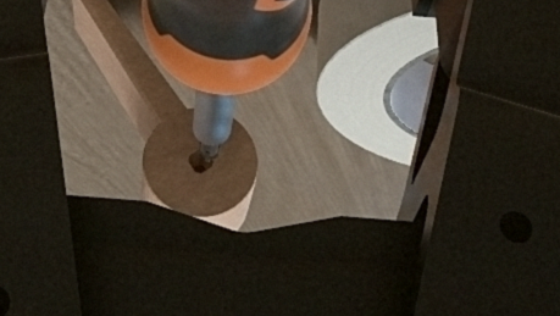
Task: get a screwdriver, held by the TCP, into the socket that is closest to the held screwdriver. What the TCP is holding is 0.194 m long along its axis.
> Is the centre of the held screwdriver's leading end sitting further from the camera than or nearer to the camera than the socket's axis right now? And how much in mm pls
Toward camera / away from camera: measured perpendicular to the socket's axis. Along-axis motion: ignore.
2 mm nearer

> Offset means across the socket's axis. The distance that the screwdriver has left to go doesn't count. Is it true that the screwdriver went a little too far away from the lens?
No

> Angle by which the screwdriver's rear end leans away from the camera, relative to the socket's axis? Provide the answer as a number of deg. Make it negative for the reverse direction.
-1

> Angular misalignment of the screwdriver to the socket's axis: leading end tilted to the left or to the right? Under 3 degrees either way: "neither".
neither

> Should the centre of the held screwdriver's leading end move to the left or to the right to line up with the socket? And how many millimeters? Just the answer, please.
2 mm left

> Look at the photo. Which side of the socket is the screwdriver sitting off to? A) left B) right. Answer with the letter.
B

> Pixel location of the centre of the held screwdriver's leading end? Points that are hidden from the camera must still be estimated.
(208, 158)

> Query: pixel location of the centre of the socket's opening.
(200, 160)

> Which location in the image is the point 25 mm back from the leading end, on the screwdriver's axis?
(213, 118)

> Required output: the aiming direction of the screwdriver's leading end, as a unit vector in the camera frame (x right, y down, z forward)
[-0.05, 0.52, 0.86]

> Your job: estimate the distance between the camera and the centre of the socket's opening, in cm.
28.1 cm

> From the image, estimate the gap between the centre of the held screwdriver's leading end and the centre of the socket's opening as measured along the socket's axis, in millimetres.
7

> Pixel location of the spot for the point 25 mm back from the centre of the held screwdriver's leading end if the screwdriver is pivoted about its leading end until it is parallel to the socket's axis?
(214, 116)

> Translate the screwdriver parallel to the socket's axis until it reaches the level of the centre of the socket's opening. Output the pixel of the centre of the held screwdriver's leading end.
(206, 168)
